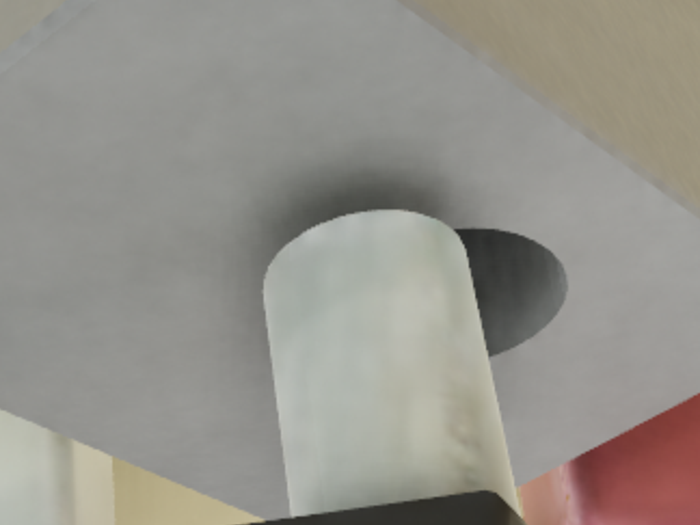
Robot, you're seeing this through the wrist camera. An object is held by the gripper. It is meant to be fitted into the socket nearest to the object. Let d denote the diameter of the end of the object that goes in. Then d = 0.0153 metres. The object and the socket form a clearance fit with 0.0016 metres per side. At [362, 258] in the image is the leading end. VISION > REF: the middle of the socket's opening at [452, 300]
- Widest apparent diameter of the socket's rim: 234 px
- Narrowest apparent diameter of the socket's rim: 133 px
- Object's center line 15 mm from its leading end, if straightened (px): [388, 435]
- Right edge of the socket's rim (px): [569, 281]
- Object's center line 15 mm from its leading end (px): [394, 434]
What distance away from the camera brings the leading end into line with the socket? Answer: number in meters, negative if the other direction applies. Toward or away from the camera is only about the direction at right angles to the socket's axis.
0.0115
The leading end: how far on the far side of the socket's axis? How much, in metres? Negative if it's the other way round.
-0.0115
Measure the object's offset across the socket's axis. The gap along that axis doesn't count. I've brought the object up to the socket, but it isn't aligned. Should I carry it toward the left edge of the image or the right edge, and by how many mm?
The right edge, 6.2 mm
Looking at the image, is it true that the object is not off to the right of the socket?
Yes
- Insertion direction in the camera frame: [-0.12, -0.82, 0.56]
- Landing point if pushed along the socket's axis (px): [357, 226]
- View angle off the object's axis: 54°
